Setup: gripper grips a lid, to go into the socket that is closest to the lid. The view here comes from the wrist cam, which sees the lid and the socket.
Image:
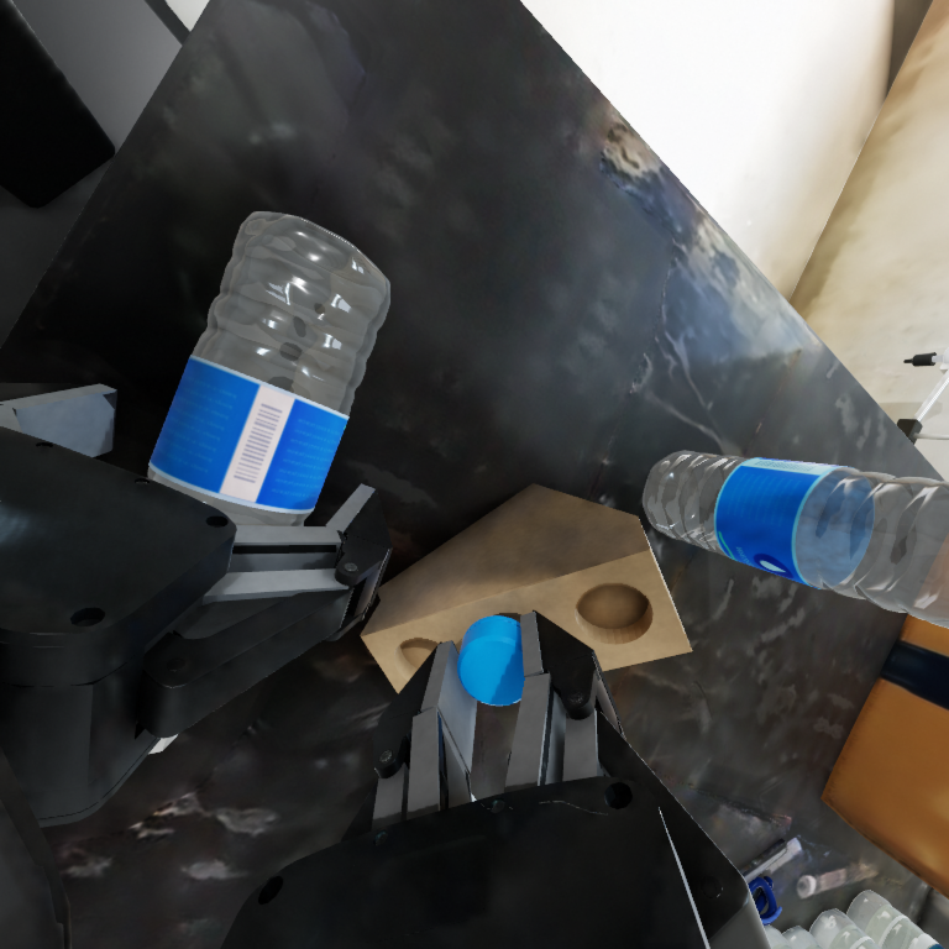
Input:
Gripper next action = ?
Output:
Tilt the lid's rear end 2° left and 10° away from the camera, pivoting on its leading end. Move the lid 5.1 mm right and 7.4 mm away from the camera. Then slide it straight in.
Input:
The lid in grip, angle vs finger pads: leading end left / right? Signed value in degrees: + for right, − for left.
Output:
2
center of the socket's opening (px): [512, 641]
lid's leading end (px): [498, 648]
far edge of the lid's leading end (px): [493, 681]
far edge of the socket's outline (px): [507, 667]
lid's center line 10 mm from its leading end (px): [496, 664]
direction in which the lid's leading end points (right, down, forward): [0.12, -0.19, 0.97]
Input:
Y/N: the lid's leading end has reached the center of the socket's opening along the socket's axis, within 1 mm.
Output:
no
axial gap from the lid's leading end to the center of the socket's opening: 14.0 mm
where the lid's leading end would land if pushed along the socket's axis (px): [502, 625]
